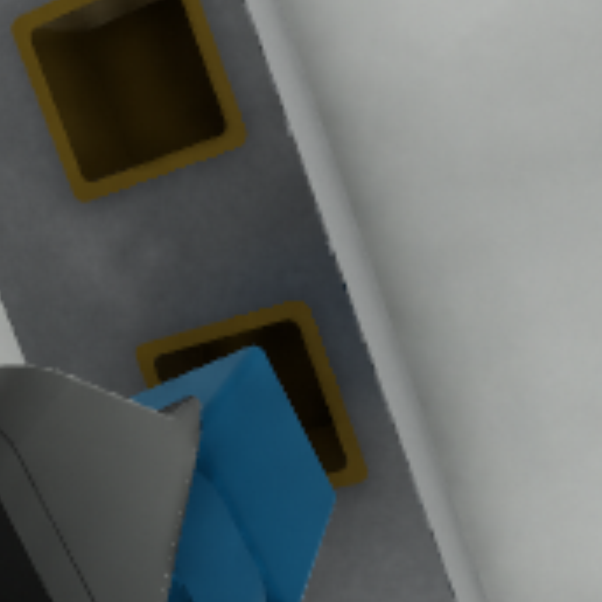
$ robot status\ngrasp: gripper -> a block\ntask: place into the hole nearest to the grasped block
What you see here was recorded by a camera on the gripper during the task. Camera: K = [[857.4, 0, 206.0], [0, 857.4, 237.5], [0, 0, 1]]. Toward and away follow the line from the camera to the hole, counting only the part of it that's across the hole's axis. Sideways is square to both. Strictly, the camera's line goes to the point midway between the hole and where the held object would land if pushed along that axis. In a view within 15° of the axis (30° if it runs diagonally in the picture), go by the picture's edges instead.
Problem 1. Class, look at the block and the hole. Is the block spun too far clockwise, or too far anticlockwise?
anticlockwise
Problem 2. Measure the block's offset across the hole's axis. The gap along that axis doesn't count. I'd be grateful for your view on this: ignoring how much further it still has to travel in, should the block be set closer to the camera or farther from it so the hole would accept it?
farther
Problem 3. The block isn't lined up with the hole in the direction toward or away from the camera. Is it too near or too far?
Too near
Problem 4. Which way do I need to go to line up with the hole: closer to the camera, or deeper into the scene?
Deeper into the scene.
